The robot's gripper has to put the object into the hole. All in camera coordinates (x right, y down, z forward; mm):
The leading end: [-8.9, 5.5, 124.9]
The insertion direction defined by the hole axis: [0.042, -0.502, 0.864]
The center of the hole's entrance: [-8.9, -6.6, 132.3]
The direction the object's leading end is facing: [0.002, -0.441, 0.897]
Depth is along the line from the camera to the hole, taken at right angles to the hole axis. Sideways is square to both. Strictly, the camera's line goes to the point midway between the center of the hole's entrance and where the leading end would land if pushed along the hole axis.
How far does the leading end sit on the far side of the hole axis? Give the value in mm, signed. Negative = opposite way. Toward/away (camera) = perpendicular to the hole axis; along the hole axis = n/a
6.5
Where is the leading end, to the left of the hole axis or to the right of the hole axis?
Right
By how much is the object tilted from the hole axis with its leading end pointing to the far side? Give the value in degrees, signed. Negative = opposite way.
4
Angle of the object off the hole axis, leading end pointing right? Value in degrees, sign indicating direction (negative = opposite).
-1
